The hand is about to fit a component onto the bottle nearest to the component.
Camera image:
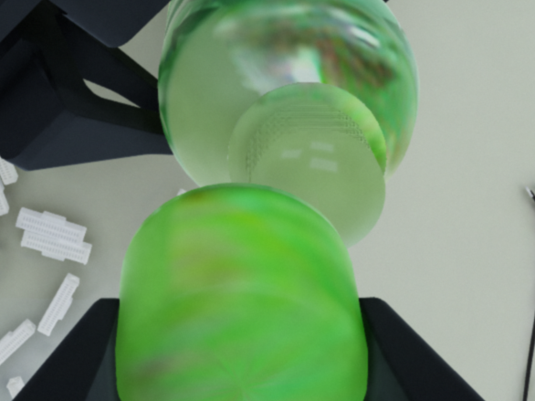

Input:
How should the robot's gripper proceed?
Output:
Swing the component's back end 2° to the right and 11° nearer to the camera, pivoting on its leading end. Shift the component 1.43 cm to the right and 1.01 cm further from the camera. Then push it straight on.
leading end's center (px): [235, 275]
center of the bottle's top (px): [317, 194]
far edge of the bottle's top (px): [327, 255]
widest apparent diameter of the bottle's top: 137 px
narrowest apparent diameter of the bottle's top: 123 px
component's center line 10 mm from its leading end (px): [238, 329]
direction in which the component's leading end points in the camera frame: [0.05, -0.46, 0.88]
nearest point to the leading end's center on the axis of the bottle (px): [355, 326]
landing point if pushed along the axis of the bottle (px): [228, 156]
